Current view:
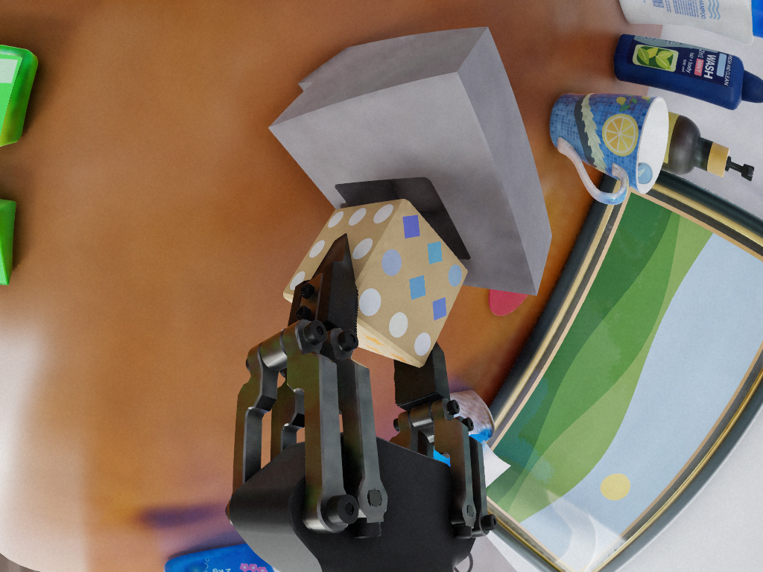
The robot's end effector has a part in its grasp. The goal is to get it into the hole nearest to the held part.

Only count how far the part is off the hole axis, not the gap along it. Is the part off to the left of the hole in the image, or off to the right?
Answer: It's off to the right.

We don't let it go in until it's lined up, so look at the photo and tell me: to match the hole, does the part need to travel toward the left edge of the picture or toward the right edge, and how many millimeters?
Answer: Toward the left edge, 2.9 mm

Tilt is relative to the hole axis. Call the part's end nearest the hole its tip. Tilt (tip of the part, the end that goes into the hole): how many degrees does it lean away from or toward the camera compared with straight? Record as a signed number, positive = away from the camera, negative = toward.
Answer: -4°

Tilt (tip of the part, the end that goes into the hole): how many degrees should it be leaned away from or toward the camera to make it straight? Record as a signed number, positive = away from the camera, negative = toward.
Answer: 4°

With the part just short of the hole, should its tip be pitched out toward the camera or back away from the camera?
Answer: Back away from the camera

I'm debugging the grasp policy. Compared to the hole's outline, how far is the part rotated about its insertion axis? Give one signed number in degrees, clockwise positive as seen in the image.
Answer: -10°

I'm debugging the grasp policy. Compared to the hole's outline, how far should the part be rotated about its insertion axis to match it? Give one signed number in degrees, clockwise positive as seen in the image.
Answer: 10°

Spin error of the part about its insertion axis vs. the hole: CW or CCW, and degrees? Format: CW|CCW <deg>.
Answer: CCW 10

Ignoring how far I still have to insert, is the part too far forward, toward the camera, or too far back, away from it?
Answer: It's too far back.

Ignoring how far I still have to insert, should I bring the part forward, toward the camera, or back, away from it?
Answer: I should bring it forward.

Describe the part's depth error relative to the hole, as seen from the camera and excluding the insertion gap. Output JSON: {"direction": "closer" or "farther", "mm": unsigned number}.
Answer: {"direction": "farther", "mm": 8.6}
